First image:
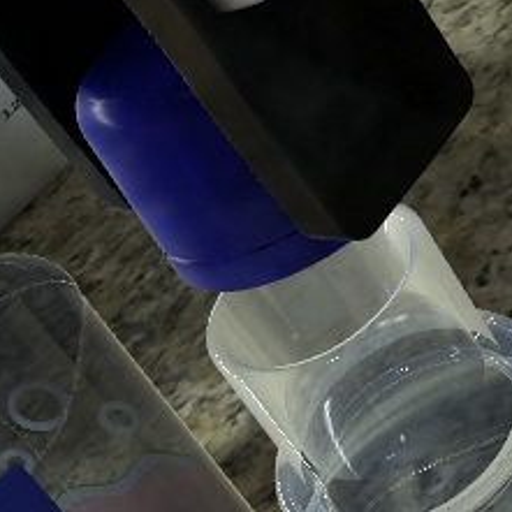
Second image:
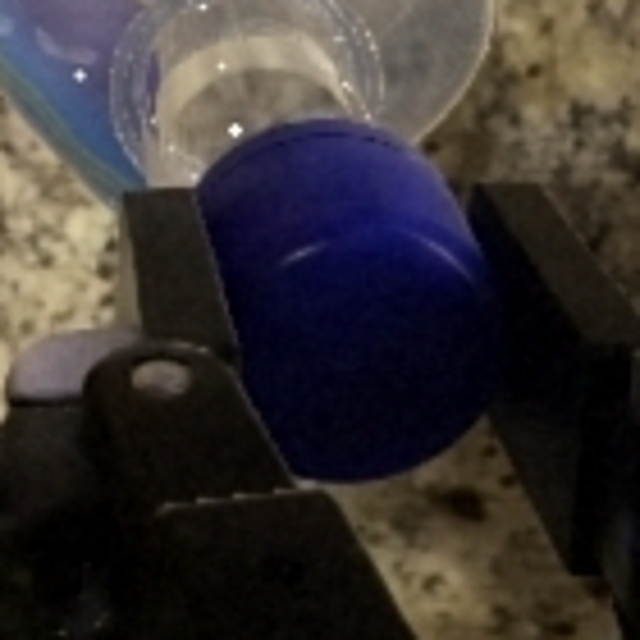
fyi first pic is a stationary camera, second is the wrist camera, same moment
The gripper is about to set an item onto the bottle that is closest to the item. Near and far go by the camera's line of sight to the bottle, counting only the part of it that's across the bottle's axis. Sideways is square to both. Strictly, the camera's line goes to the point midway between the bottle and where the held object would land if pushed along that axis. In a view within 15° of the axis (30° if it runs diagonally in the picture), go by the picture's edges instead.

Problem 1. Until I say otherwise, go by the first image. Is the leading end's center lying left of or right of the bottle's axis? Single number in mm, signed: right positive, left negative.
4.2

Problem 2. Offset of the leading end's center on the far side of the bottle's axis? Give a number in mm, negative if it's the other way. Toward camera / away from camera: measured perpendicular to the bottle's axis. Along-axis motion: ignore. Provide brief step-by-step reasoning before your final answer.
The first image: leading end at (301, 192), bottle at (314, 285)
The second image: leading end at (315, 248), bottle at (262, 163)
Let g be the gap along the axis, d the offset away from the first image's camera, and s the offset to the right in the first image
s ≈ 4.2 mm
In the first image it looks 8.6 mm out along the axis: 0.84 g + 0.54 d - 0.01 s = 8.6
In the second image it looks 3.3 mm across the axis (right is positive): 0.75 d - 0.67 s = 3.3
Solving: g = 5.0 mm, d = 8.2 mm
Final answer: 8.2

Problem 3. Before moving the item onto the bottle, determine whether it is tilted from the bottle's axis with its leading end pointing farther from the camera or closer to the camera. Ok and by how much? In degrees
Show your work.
If it were straight, the item would be seen about 60° from end-on
It's seen about 64° from end-on
Its rear end leans 64 - 60 = 4° farther from the camera, so its leading end points closer to the camera
Final answer: Closer, 4°
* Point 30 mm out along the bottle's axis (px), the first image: (157, 56)
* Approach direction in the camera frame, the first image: [0.47, 0.76, 0.45]
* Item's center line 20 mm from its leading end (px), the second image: (353, 353)
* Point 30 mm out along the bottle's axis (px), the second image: (295, 299)
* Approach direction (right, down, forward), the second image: [0.03, -0.30, 0.95]
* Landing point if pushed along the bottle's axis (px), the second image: (309, 227)
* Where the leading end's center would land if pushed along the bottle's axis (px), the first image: (324, 227)

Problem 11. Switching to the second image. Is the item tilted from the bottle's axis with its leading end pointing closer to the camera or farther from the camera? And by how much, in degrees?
Closer, 3°

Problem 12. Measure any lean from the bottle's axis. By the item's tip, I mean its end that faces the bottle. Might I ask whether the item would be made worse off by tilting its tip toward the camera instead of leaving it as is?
Yes
